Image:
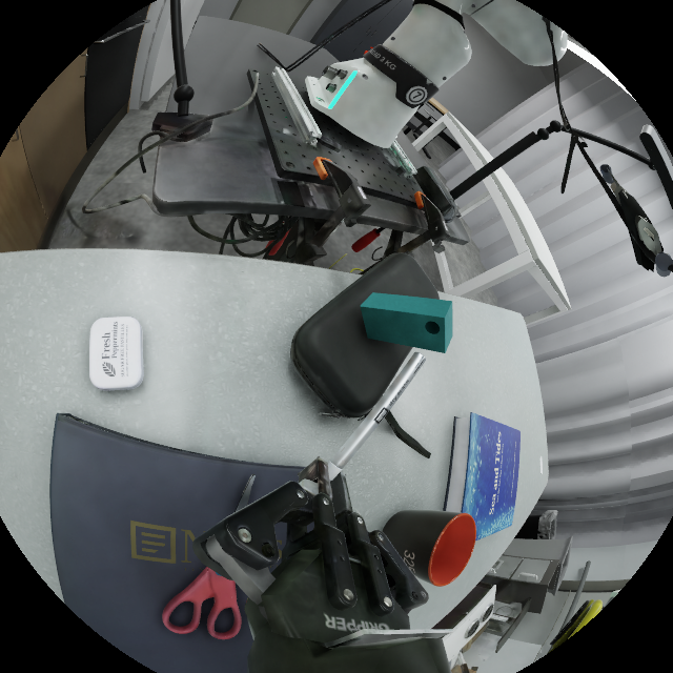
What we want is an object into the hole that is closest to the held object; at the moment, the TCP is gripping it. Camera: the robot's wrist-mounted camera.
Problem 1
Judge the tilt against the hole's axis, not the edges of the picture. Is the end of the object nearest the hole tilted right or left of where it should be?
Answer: right
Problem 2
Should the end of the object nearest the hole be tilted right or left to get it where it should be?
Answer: left
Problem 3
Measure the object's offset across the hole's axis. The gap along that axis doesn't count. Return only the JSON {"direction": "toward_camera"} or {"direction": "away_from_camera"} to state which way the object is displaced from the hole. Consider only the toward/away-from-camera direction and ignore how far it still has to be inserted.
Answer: {"direction": "away_from_camera"}
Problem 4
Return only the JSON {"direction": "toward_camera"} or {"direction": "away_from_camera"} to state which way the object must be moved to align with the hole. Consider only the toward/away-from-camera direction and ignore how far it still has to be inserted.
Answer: {"direction": "toward_camera"}
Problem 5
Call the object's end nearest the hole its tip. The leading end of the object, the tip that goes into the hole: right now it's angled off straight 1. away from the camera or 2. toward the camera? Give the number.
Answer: 2
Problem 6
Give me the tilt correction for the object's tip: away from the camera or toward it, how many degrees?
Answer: Away from the camera, 23°
